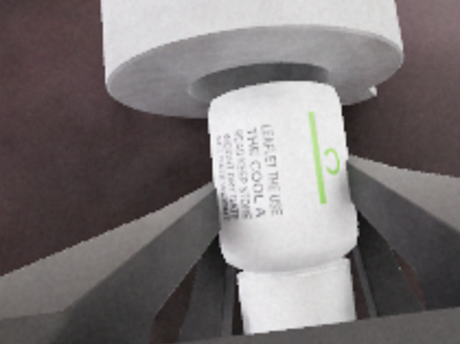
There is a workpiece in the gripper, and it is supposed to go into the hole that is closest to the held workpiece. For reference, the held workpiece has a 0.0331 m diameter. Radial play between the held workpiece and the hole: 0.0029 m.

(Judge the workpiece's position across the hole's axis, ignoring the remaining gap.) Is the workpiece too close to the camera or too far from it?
Too close

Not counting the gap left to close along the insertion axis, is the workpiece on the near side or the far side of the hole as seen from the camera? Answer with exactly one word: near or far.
near

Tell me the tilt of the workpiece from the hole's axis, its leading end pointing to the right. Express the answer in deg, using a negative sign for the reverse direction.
0

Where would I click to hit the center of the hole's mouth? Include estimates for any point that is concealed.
(260, 86)

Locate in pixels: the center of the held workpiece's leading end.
(273, 97)

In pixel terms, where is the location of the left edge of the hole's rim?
(188, 94)

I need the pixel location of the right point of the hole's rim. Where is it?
(331, 78)

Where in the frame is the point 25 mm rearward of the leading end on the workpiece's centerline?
(284, 195)

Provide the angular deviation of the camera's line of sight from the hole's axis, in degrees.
74

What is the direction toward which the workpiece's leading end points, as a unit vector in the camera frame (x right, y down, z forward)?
[-0.13, -0.98, 0.17]

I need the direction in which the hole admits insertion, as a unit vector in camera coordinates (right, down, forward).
[-0.13, -0.98, 0.17]

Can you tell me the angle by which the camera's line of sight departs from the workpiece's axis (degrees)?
76

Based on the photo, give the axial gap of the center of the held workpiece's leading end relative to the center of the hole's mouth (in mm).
5.1

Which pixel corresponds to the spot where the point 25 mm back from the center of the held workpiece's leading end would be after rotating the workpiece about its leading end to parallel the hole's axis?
(284, 195)

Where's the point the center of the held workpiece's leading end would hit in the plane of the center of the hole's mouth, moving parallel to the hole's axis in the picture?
(270, 78)

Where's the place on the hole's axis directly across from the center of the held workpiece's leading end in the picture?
(263, 104)
